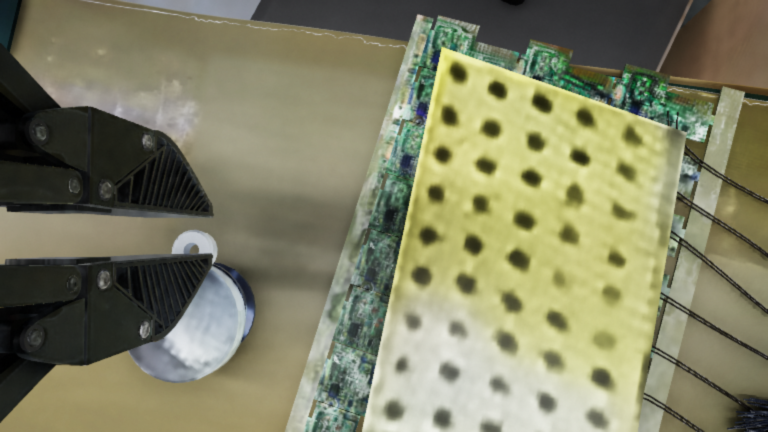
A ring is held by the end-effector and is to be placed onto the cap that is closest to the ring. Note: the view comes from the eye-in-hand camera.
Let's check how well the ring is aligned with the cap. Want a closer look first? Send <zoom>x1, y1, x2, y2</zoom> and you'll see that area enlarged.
<zoom>20, 22, 430, 432</zoom>
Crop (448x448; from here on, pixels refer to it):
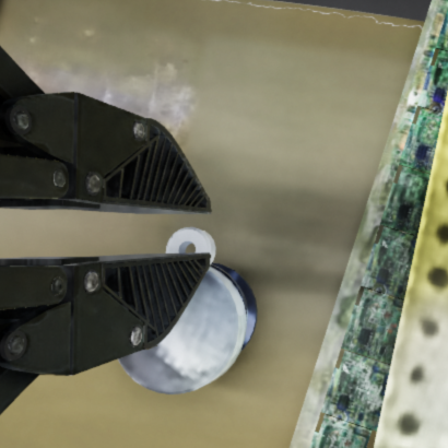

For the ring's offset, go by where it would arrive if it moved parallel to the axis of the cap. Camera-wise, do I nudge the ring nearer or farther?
farther
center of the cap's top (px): [173, 327]
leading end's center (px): [193, 251]
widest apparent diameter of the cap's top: 135 px
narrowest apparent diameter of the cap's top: 126 px
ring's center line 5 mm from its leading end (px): [187, 249]
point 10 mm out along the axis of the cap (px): [159, 329]
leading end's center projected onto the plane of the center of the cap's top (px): [199, 251]
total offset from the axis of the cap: 27.7 mm
